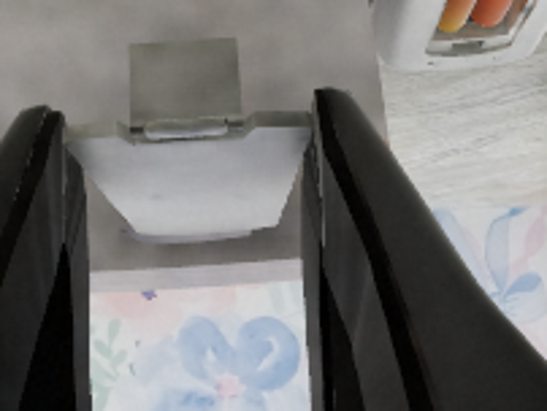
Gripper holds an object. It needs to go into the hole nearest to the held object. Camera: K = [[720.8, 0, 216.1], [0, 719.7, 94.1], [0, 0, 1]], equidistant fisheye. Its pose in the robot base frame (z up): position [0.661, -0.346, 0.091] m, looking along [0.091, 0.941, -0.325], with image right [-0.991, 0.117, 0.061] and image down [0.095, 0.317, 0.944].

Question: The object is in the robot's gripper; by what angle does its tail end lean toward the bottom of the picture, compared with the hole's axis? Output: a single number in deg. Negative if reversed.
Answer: -1
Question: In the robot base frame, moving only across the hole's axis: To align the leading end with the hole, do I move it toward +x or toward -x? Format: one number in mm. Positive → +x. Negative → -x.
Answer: 6.3
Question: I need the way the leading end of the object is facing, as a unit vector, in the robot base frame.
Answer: [0.10, 0.99, 0.01]
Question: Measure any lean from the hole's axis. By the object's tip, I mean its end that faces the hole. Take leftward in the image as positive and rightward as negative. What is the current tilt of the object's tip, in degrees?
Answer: 6°
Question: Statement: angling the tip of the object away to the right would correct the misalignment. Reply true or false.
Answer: true
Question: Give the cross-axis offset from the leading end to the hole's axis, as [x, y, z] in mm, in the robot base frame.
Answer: [6.3, 0.0, -1.2]
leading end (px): (206, 226)
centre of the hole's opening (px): (183, 232)
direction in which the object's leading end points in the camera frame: [0.02, 0.34, 0.94]
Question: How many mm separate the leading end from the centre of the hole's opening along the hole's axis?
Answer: Hard to tell when looking along the axis: about 3 to 18 mm. A look from the side would help.
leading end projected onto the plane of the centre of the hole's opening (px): (215, 236)
